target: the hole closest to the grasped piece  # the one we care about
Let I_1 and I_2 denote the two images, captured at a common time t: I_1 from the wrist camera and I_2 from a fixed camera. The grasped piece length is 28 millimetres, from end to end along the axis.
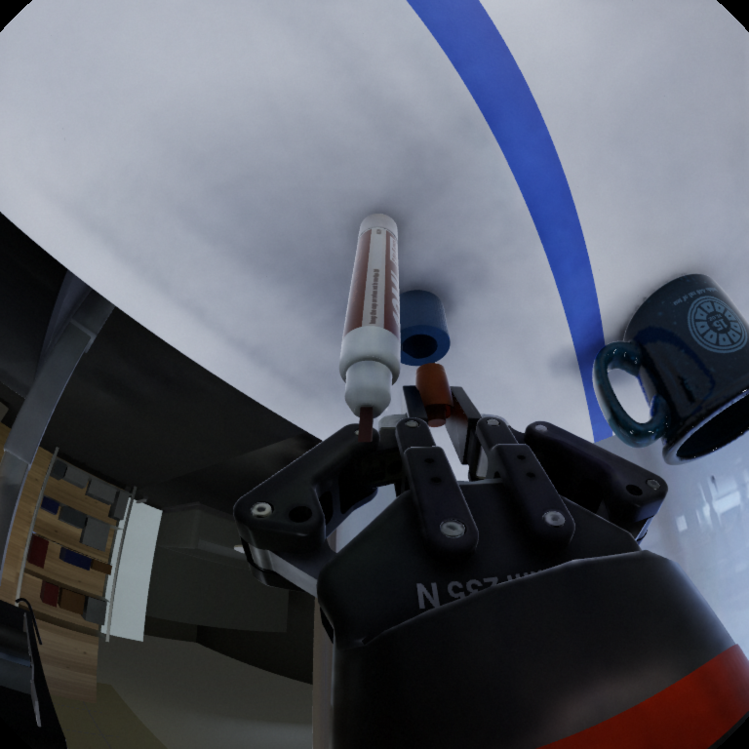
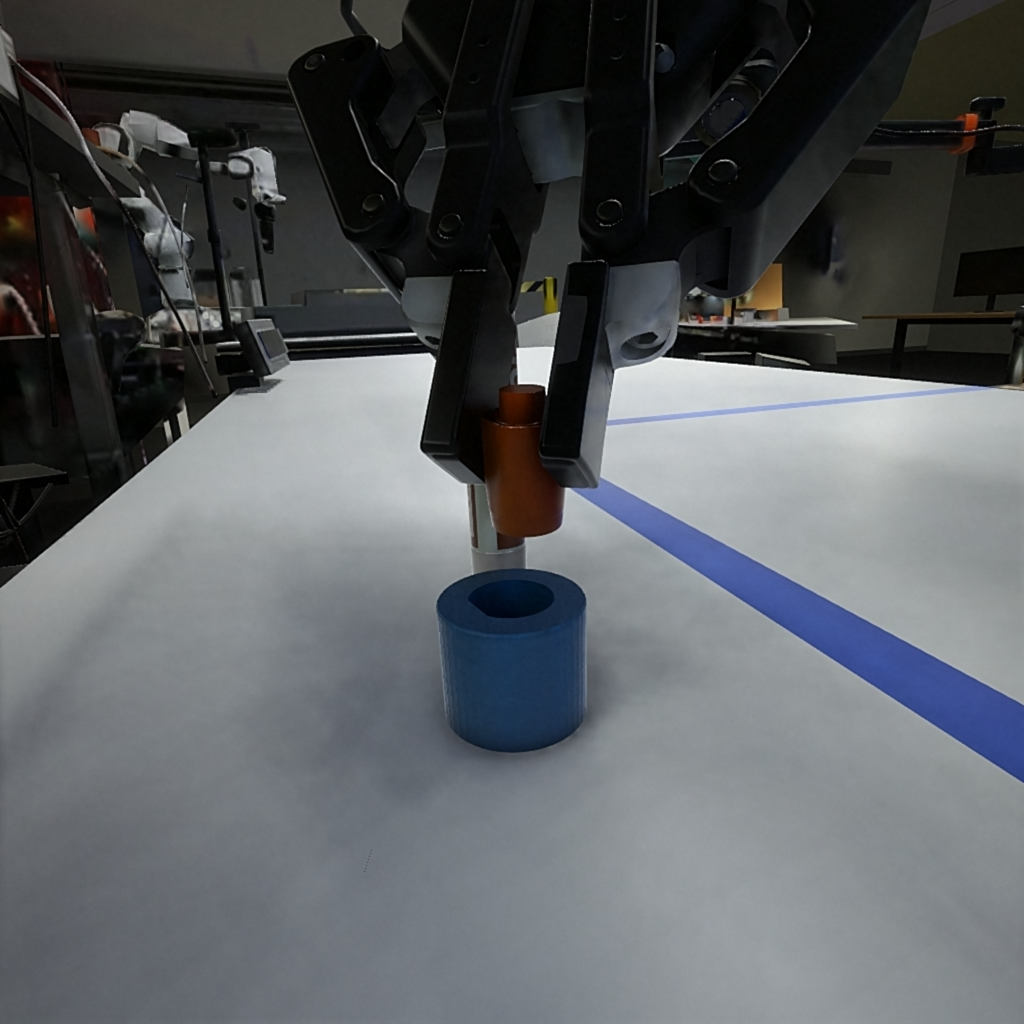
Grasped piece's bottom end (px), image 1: (430, 371)
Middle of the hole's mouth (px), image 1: (419, 346)
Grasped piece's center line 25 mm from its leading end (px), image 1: (435, 416)
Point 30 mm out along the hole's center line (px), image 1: (424, 393)
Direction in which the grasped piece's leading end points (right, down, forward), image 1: [-0.01, -0.84, 0.54]
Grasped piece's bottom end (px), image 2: (527, 522)
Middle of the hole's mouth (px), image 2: (511, 597)
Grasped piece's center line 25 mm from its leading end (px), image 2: (522, 405)
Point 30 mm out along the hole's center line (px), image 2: (505, 464)
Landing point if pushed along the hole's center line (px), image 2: (529, 597)
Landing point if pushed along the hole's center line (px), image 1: (427, 345)

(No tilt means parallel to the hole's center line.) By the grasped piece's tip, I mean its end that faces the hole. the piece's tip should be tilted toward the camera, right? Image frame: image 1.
no

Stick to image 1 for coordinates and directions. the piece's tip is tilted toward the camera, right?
yes

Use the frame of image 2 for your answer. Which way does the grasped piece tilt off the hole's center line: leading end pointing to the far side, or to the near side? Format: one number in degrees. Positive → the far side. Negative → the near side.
5

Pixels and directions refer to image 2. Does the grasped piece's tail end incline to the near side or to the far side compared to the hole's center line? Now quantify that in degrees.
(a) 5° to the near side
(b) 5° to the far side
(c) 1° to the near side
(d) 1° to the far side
a
